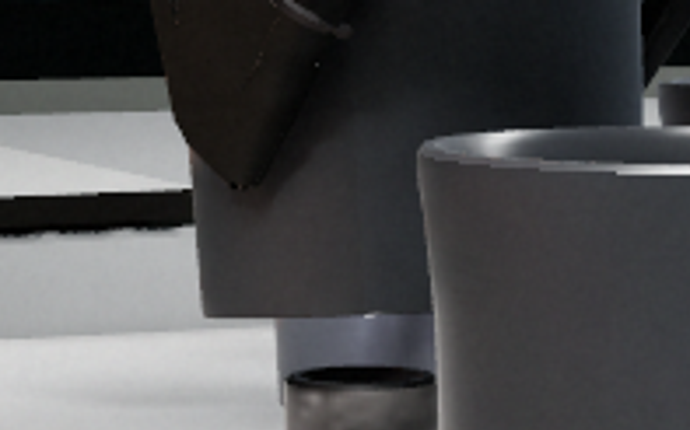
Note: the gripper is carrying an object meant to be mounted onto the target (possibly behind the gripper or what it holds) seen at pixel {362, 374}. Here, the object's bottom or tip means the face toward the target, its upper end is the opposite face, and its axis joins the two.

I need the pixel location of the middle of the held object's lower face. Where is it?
(427, 305)
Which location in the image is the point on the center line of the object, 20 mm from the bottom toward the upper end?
(417, 135)
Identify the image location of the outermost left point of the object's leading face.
(202, 316)
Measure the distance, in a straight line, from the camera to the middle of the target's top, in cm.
39.6 cm
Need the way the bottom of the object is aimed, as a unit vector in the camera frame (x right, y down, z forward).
[0.05, 0.99, 0.11]
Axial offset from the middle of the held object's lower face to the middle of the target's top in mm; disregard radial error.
7.1 mm
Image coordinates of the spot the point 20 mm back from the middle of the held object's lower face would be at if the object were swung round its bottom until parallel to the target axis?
(425, 135)
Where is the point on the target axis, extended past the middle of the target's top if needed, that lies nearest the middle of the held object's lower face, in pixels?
(361, 314)
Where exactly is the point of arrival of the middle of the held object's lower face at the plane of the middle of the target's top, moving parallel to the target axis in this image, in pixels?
(427, 365)
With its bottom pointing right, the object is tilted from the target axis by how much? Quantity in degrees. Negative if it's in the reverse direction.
+3
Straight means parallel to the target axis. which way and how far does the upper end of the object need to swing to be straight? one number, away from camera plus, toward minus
-5°
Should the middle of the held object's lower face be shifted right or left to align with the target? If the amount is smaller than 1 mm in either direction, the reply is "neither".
Left
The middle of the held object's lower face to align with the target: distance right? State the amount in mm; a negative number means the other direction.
-7.6
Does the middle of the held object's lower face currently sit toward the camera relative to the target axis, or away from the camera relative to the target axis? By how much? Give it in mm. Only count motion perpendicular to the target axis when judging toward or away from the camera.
Can't tell exactly from this view: somewhere between 5.0 mm away and 18.0 mm away. I'd look again from closer, or from another side.
